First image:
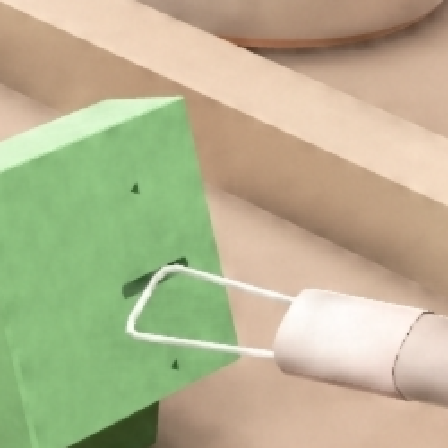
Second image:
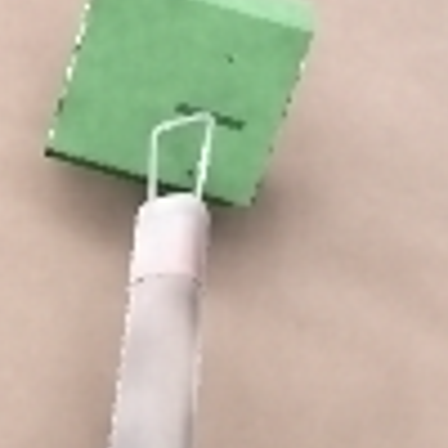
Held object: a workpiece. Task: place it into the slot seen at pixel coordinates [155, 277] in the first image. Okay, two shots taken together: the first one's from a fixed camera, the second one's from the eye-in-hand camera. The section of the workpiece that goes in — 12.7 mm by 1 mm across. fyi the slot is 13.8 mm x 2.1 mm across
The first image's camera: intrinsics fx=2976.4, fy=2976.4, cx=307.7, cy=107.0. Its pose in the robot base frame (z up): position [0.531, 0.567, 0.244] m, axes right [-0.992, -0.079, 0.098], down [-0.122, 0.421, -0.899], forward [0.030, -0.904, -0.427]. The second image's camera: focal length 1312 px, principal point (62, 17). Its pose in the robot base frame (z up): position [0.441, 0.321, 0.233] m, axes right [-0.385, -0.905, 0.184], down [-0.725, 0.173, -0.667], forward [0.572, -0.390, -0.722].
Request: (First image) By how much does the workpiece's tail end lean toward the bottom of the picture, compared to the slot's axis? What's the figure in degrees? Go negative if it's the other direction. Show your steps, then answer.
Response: Leading end at (140, 298)
50 mm back along its center line: (431, 358)
If it were straight, that would be at (416, 303)
The difference has a component of 55.3 px toward the bottom of the picture
At about 7.78 px/mm, that's 55.3 / 7.78 = 7.1 mm
Its tail end leans asin(7.1 / 50) = 8° that way, so its leading end points toward the top of the picture
So: 8
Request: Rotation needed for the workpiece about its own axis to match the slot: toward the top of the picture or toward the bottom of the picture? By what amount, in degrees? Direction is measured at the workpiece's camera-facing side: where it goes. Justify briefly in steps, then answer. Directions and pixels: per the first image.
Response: Across its leading end, its midline runs from (121, 331) to (159, 266)
Matched to the slot, that would run from (114, 311) to (166, 285)
So it's rolled about 36° toward the bottom of the picture
So: up, 36°
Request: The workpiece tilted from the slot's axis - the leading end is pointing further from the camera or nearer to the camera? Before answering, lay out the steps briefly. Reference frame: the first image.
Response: If it were straight, the workpiece would be seen about 45° from end-on
It's seen about 50° from end-on
Its tail end leans 50 - 45 = 5° further from the camera, so its leading end points nearer to the camera
So: nearer
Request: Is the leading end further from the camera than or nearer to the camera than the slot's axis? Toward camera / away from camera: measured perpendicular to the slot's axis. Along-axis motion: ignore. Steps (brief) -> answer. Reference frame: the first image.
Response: The first image: leading end at (140, 298), slot at (155, 277)
The second image: leading end at (183, 119), slot at (210, 117)
Let g be the gap along the axis, d the offset away from the first image's camera, and s the offset downward in the first image
s ≈ 2.9 mm
In the first image it looks -2.0 mm out along the axis: 0.71 g + 0.71 d = -2.0
In the second image it looks -5.1 mm across the axis (right is positive): 0.83 d - 0.56 s = -5.1
Solving: g = 1.4 mm, d = -4.2 mm
So: nearer
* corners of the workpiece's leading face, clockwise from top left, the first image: (158, 264), (161, 268), (123, 333), (120, 329)
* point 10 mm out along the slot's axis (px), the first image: (206, 278)
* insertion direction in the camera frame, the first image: [-0.74, 0.03, 0.67]
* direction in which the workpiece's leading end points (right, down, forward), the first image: [-0.79, -0.12, 0.61]
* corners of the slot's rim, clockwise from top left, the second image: (177, 102), (246, 122), (242, 131), (174, 111)
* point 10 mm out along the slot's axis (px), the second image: (209, 141)
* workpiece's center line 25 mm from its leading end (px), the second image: (175, 202)
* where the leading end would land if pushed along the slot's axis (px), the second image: (183, 116)
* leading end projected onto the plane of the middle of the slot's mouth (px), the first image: (134, 298)
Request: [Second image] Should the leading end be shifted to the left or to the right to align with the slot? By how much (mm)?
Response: right, 5.1 mm
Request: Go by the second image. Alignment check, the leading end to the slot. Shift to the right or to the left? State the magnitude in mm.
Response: right, 5.1 mm
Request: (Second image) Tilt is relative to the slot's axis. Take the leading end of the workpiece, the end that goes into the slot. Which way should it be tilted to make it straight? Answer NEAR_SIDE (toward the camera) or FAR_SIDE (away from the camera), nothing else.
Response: FAR_SIDE
